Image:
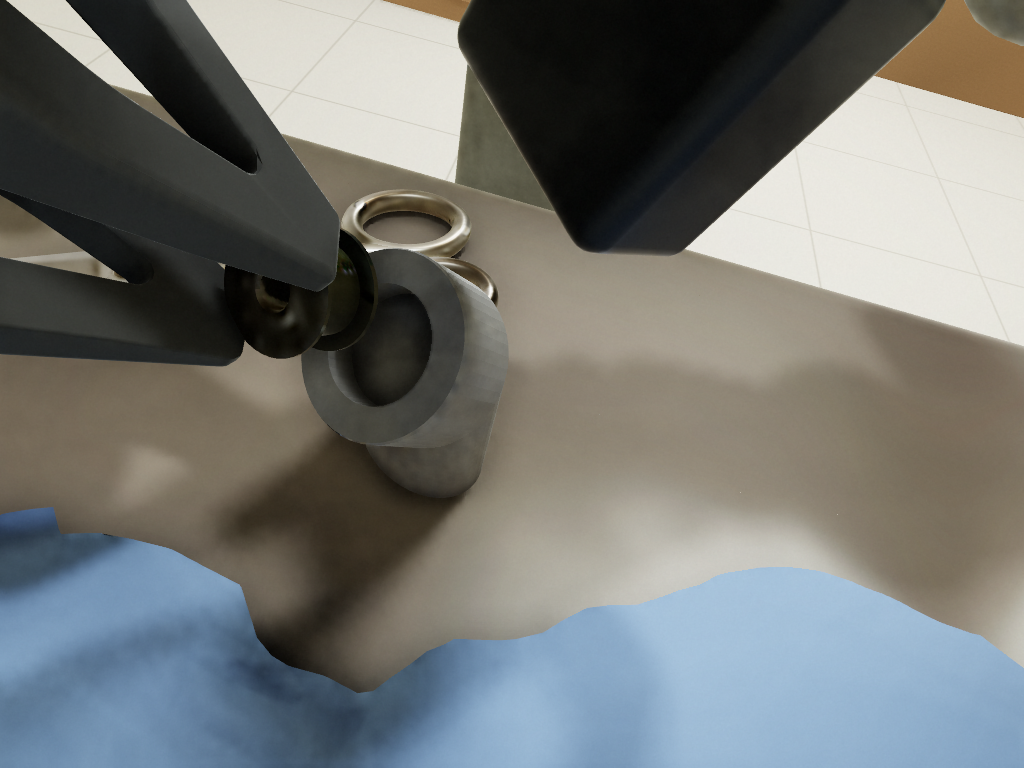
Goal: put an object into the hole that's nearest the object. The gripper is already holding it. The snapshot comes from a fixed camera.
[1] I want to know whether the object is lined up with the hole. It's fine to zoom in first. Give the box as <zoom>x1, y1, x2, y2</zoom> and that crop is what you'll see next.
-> <zoom>220, 110, 540, 430</zoom>
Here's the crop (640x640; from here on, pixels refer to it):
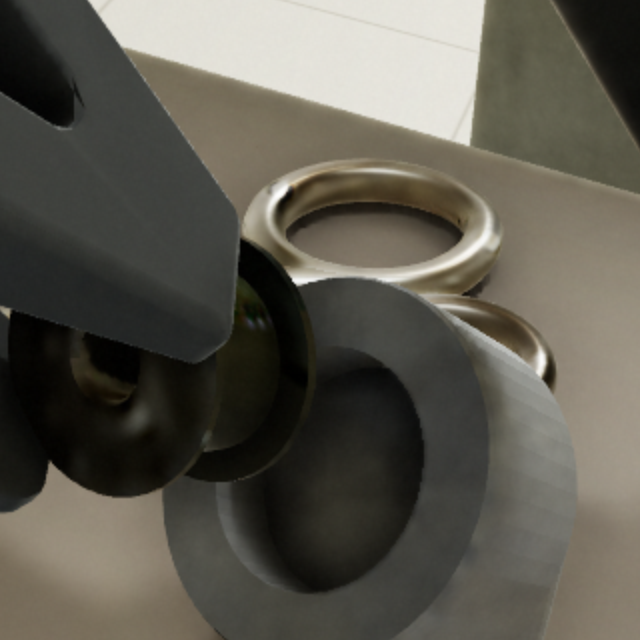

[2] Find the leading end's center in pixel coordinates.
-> (214, 357)

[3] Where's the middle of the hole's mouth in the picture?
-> (315, 468)

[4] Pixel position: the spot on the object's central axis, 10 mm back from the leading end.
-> (122, 359)

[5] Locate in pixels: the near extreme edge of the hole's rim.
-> (415, 505)

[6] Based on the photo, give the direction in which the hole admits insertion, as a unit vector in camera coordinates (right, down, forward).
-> [0.40, 0.13, 0.91]

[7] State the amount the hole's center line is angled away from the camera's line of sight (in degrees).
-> 38.2°

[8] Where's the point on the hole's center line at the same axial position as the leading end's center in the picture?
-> (232, 442)

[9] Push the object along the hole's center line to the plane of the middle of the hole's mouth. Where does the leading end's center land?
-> (298, 390)

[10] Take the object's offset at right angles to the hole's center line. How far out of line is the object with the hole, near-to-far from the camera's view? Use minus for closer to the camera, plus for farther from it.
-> +4.7 mm

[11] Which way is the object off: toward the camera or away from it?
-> Away from the camera, 4.7 mm.

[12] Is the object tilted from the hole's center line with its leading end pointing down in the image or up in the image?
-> up

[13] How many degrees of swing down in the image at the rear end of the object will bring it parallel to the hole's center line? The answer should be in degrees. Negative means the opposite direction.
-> -16.0
